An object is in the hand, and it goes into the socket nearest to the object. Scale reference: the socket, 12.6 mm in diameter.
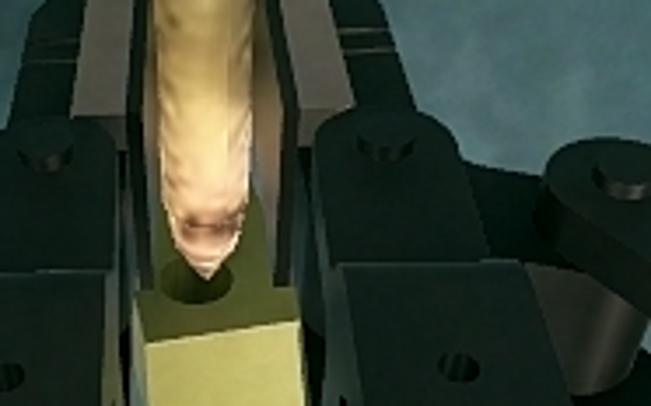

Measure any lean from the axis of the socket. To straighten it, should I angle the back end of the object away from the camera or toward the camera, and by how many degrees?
Away from the camera, 13 degrees
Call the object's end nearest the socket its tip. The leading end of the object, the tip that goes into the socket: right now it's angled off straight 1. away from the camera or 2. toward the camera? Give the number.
1
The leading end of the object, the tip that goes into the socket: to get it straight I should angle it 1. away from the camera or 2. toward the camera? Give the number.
2
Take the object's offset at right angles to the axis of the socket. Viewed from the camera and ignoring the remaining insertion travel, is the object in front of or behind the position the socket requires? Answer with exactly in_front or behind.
in_front
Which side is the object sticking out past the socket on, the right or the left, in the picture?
right
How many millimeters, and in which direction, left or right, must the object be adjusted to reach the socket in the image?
1.7 mm, left
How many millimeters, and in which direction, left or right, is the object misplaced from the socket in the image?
1.7 mm, right
